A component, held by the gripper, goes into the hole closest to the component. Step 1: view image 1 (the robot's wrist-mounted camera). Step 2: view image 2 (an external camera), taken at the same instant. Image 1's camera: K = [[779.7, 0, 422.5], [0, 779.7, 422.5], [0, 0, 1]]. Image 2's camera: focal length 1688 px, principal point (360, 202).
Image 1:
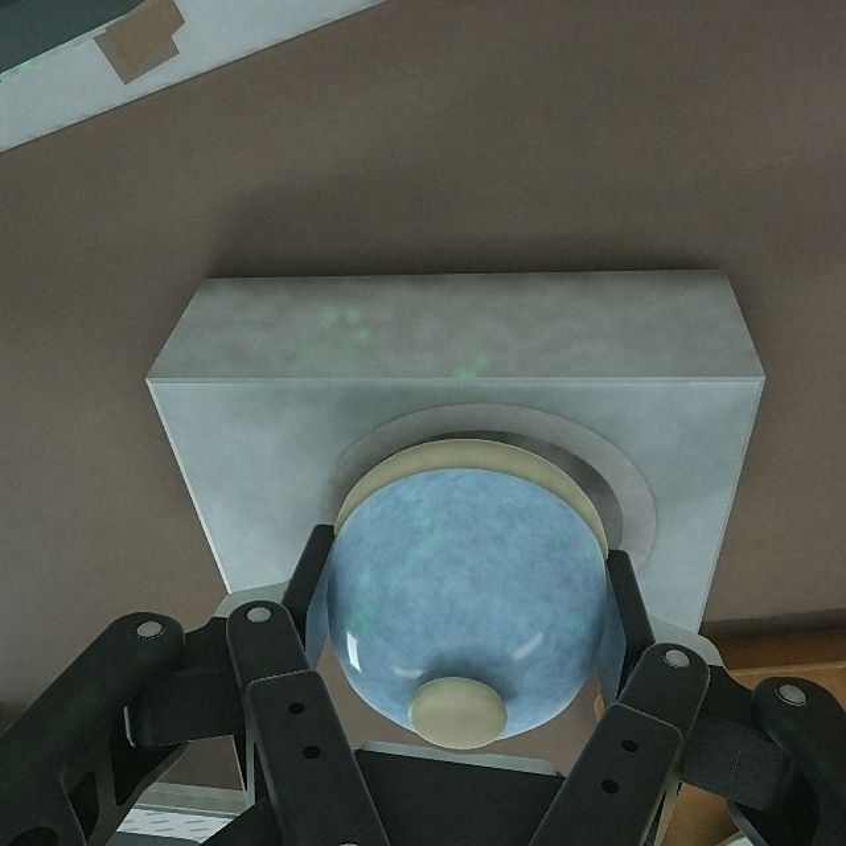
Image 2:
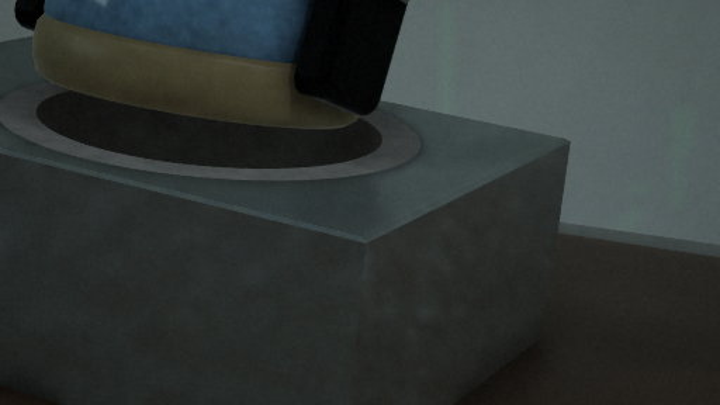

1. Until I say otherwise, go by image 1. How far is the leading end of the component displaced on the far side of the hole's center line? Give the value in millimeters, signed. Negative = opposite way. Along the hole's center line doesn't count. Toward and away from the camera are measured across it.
-0.2
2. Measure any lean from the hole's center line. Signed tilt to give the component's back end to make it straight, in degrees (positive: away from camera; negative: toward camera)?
+8°
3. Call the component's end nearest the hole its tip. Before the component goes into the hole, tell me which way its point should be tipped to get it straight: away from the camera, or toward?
Toward
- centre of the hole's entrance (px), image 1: (485, 530)
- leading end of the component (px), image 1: (469, 541)
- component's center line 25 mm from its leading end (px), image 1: (463, 619)
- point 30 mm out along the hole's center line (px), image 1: (480, 635)
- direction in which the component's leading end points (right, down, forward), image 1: [0.10, -0.55, 0.83]
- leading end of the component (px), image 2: (197, 98)
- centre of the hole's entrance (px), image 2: (211, 122)
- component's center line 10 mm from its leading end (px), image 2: (205, 47)
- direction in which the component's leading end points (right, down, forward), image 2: [-0.17, 0.97, 0.16]
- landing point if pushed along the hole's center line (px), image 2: (195, 117)
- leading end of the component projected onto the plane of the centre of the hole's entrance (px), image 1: (470, 529)
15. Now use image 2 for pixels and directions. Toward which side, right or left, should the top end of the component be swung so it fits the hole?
left
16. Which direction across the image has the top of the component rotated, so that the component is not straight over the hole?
Right
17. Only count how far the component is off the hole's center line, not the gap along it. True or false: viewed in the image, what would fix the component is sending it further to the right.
True
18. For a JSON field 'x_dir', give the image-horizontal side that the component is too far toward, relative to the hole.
left
